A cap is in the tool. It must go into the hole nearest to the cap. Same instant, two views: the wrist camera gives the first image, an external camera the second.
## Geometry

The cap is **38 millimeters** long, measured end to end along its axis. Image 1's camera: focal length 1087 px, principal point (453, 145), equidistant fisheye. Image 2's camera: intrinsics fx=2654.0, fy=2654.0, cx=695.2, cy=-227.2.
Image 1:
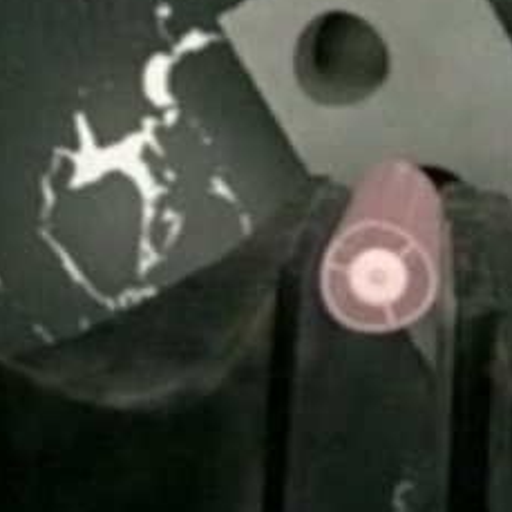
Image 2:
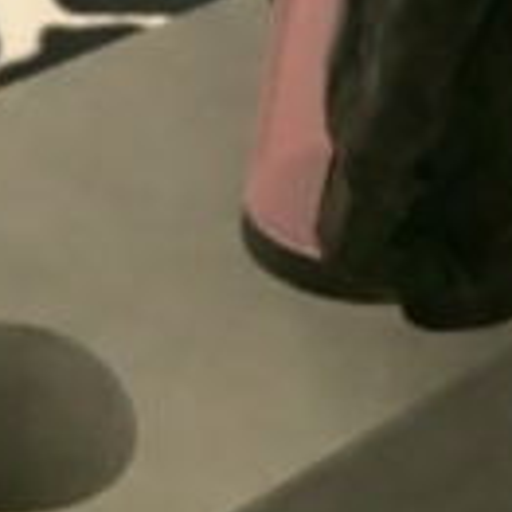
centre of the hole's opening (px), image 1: (431, 213)
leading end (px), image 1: (396, 202)
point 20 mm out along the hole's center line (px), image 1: (428, 247)
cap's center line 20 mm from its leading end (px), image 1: (387, 236)
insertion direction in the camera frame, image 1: [0.00, -0.16, 0.99]
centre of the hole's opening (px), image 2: (362, 227)
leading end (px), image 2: (349, 199)
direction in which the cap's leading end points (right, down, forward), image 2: [-0.21, 0.86, 0.46]
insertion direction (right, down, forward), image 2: [-0.21, 0.86, 0.46]
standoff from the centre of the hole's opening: 6.3 mm
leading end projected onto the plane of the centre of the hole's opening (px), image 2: (332, 285)
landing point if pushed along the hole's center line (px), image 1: (398, 193)

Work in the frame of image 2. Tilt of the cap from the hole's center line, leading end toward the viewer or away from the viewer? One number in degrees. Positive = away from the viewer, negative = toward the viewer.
-0.1

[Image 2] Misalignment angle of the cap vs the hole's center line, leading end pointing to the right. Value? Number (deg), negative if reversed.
0.0

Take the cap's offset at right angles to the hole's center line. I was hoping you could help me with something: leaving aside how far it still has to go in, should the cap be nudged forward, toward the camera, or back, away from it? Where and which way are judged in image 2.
back

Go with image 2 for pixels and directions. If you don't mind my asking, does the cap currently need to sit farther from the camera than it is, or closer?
farther

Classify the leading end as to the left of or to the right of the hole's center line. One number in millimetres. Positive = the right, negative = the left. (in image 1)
-4.9

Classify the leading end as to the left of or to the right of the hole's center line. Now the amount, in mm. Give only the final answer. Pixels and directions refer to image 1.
4.9 mm left
